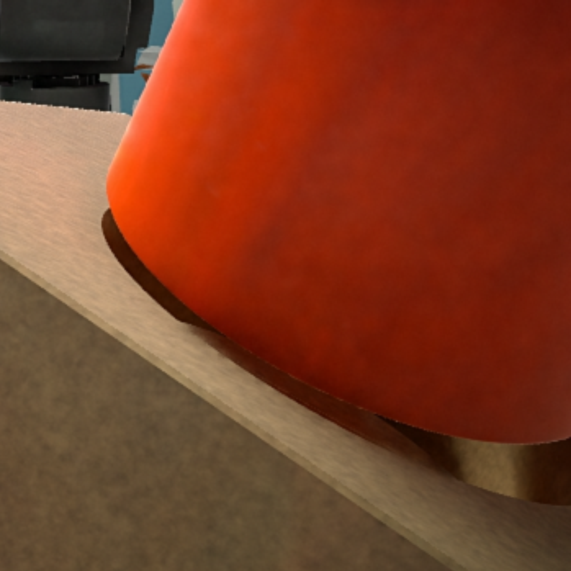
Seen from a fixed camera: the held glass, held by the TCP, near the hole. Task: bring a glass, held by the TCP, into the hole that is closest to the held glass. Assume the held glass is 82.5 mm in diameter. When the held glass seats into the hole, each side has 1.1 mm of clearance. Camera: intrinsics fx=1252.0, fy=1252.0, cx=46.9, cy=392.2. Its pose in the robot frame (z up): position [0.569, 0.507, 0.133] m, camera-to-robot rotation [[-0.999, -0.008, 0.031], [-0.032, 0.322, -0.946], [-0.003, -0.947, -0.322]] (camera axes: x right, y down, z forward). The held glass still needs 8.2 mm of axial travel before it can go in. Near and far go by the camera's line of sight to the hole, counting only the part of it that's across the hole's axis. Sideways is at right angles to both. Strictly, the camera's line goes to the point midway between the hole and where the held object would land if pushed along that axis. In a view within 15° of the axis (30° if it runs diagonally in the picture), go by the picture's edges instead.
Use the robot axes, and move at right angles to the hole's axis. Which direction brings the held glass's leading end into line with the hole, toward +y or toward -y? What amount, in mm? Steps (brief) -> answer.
Move to the right ≈ 4.4 mm, along [-0.86, 0.30, -0.42]
Move further from the camera ≈ -4.0 mm, along [-0.31, -0.95, -0.04]
y: 4.4 × 0.3 + -4.0 × -0.95 = 5.1 mm
Answer: 5.1 mm +y
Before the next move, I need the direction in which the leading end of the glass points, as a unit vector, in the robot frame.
[0.33, -0.26, -0.91]
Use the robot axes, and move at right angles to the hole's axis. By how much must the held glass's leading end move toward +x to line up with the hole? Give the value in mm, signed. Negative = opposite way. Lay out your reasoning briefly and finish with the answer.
Move to the right ≈ 4.4 mm, along [-0.86, 0.30, -0.42]
Move further from the camera ≈ -4.0 mm, along [-0.31, -0.95, -0.04]
x: 4.4 × -0.86 + -4.0 × -0.31 = -2.5 mm
Answer: -2.5
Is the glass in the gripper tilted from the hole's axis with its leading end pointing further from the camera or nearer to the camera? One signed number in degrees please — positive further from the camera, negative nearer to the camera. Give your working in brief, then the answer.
If it were straight, the glass would be seen about 78° from end-on
It's seen about 68° from end-on
Its rear end leans 78 - 68 = 10° nearer to the camera, so its leading end points further from the camera
Answer: +10
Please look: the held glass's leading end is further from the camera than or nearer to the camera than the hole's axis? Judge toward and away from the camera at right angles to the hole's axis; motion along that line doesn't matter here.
further
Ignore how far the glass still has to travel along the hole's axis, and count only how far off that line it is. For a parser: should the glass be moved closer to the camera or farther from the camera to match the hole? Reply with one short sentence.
It should be moved closer to the camera.
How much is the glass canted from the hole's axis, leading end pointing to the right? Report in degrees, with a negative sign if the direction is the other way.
+1
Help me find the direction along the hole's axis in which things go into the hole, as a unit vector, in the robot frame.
[0.41, -0.09, -0.91]
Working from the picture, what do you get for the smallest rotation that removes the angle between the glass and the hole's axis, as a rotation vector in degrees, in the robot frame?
[9, -5, 4]
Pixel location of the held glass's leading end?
(356, 270)
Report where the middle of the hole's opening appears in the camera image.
(352, 335)
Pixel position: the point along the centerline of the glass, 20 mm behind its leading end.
(418, 156)
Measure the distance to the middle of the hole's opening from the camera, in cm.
19.8 cm
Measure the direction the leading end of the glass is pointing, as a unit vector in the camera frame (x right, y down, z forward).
[-0.32, 0.78, 0.55]
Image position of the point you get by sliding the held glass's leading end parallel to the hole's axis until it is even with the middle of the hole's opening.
(330, 315)
